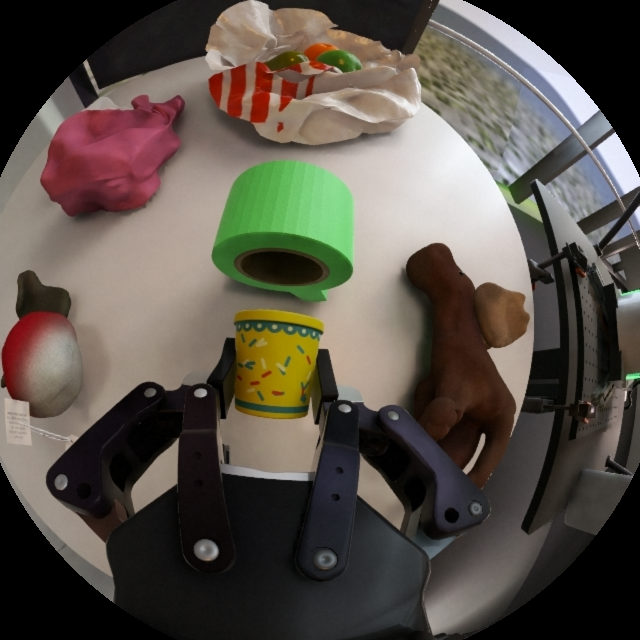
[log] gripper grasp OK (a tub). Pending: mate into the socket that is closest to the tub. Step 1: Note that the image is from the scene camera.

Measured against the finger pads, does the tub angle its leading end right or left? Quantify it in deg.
0°
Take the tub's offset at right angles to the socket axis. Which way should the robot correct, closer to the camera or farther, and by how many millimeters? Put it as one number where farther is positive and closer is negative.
+6 mm
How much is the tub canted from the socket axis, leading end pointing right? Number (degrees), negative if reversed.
0
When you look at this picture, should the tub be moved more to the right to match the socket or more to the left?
left
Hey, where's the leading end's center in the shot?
(279, 320)
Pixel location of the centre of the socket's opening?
(281, 270)
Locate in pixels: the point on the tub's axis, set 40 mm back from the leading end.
(271, 398)
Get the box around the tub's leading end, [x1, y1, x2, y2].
[234, 309, 324, 329]
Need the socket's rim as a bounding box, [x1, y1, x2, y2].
[240, 251, 323, 284]
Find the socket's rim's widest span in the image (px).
83 px
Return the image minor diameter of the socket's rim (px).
32 px
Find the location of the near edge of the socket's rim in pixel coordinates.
(283, 251)
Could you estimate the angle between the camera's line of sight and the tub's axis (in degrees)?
79°
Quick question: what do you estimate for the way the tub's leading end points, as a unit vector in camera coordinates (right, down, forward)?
[0.08, -0.97, 0.21]
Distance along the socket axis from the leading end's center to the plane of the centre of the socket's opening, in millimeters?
31 mm
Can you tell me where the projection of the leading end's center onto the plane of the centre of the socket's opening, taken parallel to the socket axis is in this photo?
(285, 266)
